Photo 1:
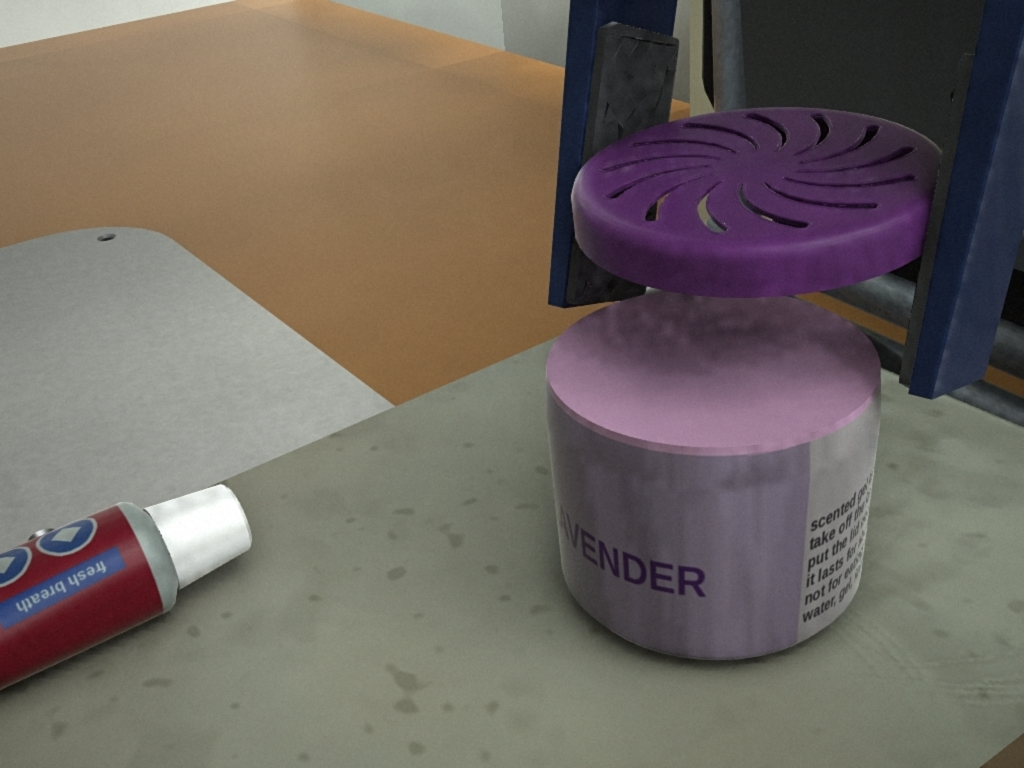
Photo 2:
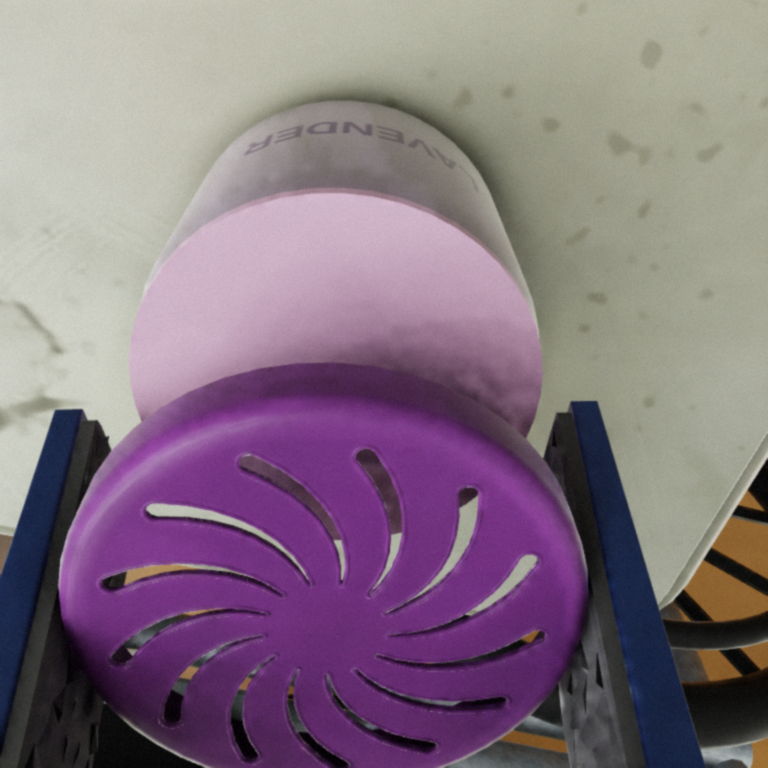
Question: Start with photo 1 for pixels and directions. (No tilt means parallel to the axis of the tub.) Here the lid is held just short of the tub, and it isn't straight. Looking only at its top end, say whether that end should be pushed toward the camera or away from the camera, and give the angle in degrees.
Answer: Away from the camera, 2°
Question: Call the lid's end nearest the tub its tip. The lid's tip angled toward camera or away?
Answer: away
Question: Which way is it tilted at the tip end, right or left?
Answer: right
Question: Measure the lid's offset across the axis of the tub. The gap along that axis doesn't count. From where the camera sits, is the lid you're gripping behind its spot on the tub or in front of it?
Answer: Behind
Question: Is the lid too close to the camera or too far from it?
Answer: Too far
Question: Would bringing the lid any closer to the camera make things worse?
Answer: No
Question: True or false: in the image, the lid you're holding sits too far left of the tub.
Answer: False
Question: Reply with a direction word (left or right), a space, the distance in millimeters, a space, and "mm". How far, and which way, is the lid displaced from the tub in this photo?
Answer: right 7.4 mm
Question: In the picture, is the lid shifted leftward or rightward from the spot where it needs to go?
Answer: It's shifted rightward.
